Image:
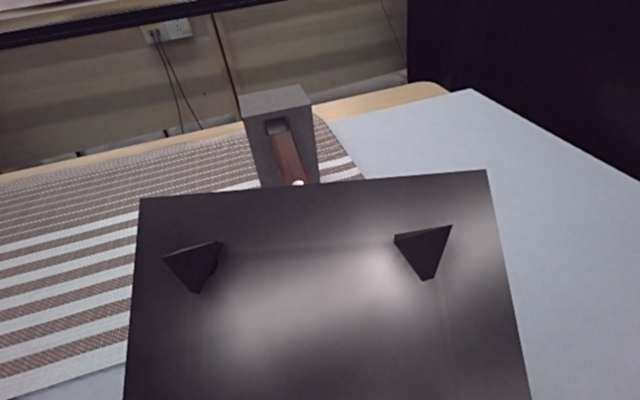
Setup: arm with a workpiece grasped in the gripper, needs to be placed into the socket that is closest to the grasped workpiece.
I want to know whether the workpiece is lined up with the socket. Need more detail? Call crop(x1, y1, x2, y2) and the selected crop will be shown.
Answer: crop(230, 100, 330, 200)
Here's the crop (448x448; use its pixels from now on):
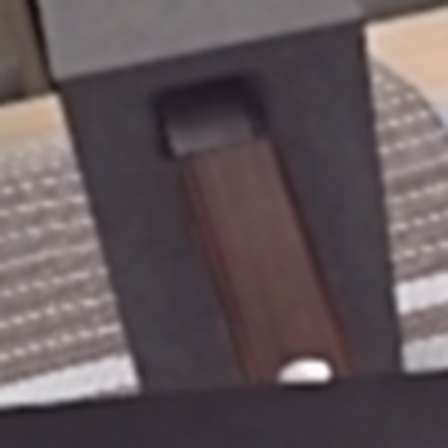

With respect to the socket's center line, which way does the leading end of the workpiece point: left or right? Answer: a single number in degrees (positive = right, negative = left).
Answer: 1

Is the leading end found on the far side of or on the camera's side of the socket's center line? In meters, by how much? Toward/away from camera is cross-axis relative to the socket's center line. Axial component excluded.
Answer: 0.0041 m to the far side

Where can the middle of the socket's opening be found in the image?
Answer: (211, 115)

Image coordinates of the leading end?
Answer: (231, 171)

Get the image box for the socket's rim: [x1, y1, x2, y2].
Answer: [152, 75, 267, 154]

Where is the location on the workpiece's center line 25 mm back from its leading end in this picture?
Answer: (259, 255)

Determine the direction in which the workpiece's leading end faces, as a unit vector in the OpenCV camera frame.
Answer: [-0.25, -0.62, 0.74]

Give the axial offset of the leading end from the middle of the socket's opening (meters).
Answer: 0.0116

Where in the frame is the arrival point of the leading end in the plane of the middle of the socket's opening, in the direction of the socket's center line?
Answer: (219, 138)

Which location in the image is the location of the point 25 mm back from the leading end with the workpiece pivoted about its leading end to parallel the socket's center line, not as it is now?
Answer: (260, 253)

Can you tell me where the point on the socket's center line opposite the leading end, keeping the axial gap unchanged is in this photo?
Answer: (222, 148)
